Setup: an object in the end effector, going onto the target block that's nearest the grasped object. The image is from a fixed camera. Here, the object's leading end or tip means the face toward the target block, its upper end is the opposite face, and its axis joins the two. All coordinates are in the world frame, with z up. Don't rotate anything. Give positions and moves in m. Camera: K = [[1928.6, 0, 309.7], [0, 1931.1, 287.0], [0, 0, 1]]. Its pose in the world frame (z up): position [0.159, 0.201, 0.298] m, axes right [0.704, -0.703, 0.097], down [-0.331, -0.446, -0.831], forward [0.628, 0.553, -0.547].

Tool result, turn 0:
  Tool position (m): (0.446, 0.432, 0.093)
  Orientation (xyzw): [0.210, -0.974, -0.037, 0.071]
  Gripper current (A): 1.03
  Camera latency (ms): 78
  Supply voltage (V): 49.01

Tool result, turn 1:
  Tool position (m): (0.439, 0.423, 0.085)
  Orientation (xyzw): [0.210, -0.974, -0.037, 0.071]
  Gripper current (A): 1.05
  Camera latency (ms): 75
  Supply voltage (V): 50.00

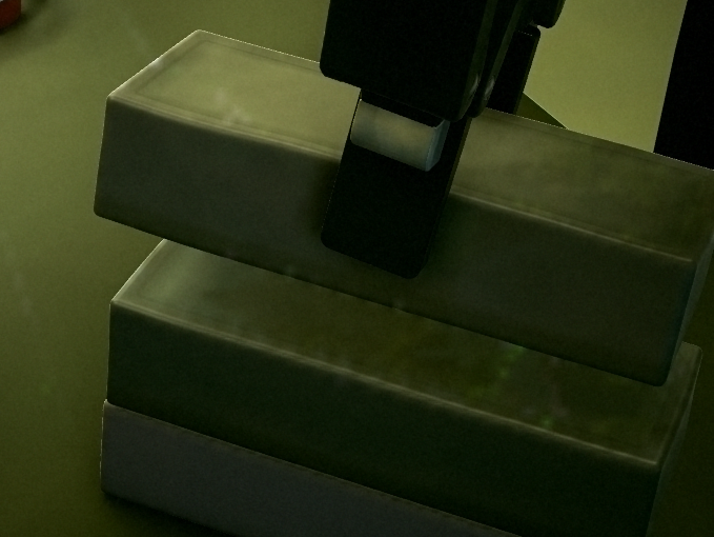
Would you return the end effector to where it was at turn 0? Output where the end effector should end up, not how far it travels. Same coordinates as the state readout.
(0.446, 0.432, 0.093)

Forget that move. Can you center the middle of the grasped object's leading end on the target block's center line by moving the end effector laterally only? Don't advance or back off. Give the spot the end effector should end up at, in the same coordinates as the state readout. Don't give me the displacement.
(0.444, 0.421, 0.085)
